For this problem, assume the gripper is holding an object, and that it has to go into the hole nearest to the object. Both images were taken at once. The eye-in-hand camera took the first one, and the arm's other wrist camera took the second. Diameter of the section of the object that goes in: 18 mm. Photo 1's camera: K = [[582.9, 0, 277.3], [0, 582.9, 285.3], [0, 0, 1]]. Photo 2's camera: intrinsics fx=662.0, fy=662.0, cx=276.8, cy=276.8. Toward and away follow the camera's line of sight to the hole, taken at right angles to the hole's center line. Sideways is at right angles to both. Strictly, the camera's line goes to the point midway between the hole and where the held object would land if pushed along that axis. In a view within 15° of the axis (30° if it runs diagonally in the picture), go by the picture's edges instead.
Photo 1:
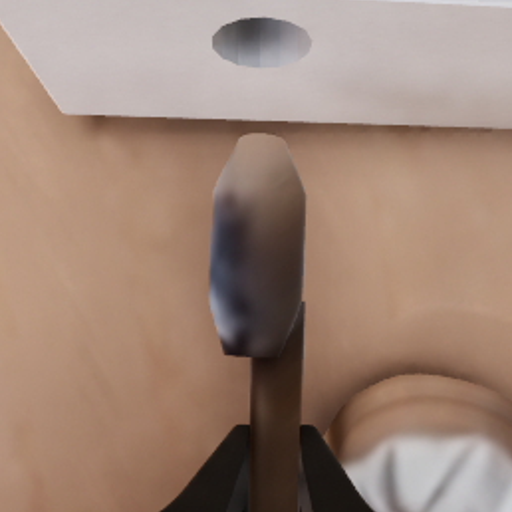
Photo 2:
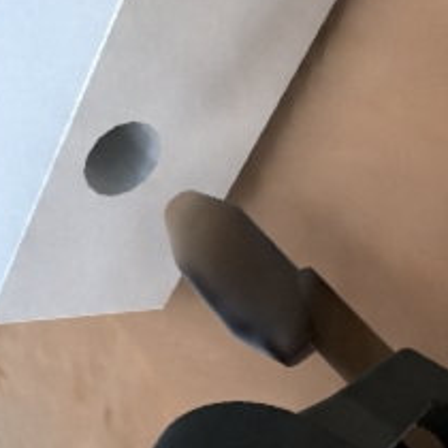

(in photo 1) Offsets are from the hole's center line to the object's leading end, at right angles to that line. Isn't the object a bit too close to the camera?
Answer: No

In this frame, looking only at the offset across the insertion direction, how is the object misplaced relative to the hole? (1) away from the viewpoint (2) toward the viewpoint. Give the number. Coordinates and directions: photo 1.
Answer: 1

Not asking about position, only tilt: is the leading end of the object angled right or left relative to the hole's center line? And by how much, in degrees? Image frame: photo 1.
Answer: Right, 2°

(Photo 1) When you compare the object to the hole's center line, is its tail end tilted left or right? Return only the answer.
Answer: Left

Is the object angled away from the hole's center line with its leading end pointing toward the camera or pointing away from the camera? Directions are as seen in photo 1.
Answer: Toward

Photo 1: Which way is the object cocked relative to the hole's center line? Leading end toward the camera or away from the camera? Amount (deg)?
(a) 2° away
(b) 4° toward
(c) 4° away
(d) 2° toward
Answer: d

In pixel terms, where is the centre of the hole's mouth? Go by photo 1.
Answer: [261, 44]

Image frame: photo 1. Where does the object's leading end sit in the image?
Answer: [261, 140]

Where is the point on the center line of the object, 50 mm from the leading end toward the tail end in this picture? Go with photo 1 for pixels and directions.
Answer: [253, 403]

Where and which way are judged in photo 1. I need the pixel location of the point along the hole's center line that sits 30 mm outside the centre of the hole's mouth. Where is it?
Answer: [261, 200]

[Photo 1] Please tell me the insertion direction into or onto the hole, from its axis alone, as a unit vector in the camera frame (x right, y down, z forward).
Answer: [0.00, -1.00, 0.10]

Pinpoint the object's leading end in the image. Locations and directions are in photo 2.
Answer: [181, 207]

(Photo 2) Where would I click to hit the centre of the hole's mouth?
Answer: [123, 159]

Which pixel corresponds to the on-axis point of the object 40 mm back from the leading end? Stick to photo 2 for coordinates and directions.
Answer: [304, 340]

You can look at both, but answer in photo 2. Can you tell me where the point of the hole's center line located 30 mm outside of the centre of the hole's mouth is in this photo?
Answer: [203, 244]

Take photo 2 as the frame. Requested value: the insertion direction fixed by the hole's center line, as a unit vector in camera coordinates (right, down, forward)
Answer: [-0.63, -0.64, 0.45]

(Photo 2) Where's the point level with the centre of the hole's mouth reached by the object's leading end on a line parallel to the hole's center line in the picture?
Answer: [137, 160]

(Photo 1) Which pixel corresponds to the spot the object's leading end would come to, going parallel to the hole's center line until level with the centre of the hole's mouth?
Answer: [261, 54]
